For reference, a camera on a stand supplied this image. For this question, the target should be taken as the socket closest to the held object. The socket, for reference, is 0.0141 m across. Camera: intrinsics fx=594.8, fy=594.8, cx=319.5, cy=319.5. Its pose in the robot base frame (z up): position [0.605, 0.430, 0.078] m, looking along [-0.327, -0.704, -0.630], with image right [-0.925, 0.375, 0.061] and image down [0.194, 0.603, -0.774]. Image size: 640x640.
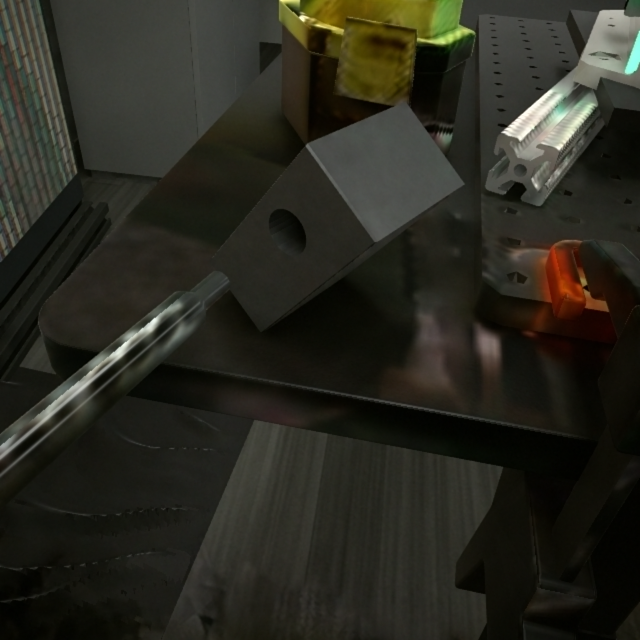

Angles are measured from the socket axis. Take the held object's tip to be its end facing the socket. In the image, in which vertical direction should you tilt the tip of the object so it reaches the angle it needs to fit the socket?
Down
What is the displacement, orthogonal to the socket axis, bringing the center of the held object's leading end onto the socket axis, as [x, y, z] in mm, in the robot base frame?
[1.4, -2.5, 0.9]
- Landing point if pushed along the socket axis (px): (294, 239)
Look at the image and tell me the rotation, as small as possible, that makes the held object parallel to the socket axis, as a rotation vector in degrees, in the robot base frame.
[0, -1, -11]
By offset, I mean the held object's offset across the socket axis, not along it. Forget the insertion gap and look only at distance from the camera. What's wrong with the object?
Too close to the camera.
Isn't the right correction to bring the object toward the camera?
No
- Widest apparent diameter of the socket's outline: 51 px
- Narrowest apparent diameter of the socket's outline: 33 px
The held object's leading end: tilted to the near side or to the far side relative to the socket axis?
Far side
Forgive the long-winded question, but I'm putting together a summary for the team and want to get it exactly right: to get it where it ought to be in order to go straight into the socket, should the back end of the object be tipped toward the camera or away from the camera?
Away
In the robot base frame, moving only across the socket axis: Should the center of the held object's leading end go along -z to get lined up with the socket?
No
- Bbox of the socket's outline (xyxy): [268, 208, 306, 255]
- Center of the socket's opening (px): (287, 232)
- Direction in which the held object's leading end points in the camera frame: [0.47, -0.55, 0.69]
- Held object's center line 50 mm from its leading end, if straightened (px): (36, 386)
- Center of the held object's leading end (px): (220, 281)
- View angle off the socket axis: 49.5 deg
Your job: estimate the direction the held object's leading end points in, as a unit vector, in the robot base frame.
[-0.77, -0.64, 0.02]
